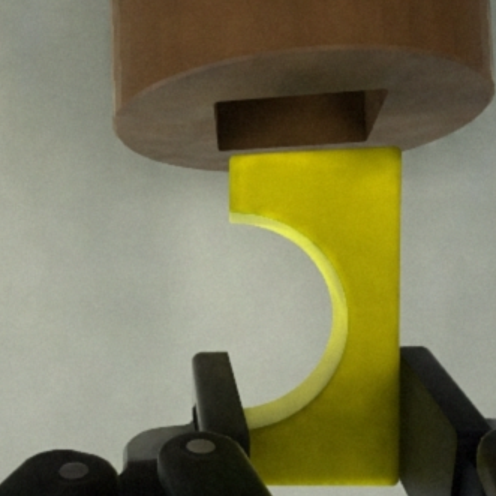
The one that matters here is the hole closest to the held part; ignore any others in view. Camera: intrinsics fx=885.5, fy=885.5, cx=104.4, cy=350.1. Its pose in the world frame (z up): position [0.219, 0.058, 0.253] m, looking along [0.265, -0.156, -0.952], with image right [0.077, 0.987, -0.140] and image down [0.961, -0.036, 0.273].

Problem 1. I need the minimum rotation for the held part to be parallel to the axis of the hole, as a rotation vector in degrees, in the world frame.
[0, -8, 1]
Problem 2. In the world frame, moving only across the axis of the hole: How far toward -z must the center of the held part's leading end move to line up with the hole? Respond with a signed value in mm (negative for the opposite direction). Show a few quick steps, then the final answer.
Move to the right ≈ -2.0 mm, along [-0.02, 1.00, 0.07]
Move further from the camera ≈ 12.7 mm, along [0.34, 0.07, -0.94]
z: -2.0 × 0.07 + 12.7 × -0.94 = -12.1 mm
Answer: 12.1
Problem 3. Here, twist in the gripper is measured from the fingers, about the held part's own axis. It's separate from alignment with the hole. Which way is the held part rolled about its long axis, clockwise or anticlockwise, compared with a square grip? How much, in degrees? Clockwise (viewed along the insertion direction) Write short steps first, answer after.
Across its leading end, its midline runs from (228,163) to (387,156)
Square in the fingers, that would run from (229,162) to (385,157)
So it's rolled about 6° anticlockwise
Answer: anticlockwise, 6°
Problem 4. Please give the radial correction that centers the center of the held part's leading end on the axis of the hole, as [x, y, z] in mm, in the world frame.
[4.3, -1.0, -12.0]
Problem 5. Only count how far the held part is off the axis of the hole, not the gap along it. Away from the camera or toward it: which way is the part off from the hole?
toward
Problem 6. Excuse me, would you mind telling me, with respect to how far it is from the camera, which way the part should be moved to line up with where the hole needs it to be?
Farther from the camera
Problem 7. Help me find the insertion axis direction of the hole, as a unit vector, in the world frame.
[-0.94, 0.00, -0.34]
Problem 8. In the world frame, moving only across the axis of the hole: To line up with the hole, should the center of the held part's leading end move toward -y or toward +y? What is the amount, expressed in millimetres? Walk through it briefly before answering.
Move to the right ≈ -2.0 mm, along [-0.02, 1.00, 0.07]
Move further from the camera ≈ 12.7 mm, along [0.34, 0.07, -0.94]
y: -2.0 × 1.0 + 12.7 × 0.07 = -1.1 mm
Answer: -y, 1.1 mm
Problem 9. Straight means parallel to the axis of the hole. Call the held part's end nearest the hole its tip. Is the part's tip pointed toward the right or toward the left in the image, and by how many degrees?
Toward the right, 2°
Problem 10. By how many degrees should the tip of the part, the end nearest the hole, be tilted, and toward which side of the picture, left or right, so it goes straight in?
2° to the left
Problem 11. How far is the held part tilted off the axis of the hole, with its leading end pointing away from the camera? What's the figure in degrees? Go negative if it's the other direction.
-8
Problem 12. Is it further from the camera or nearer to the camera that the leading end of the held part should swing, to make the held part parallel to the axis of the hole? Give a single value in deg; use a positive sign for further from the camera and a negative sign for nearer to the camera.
8
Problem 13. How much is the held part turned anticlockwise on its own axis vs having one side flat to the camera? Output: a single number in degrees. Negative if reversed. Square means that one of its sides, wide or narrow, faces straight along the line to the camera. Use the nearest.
-5
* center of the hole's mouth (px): (295,123)
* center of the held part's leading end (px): (307,160)
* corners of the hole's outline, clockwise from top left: (213,101), (390,88), (366,141), (218,151)
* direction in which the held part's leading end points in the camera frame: [-0.03, -1.00, -0.08]
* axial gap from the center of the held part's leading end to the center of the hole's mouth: 11.4 mm
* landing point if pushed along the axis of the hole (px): (304,101)
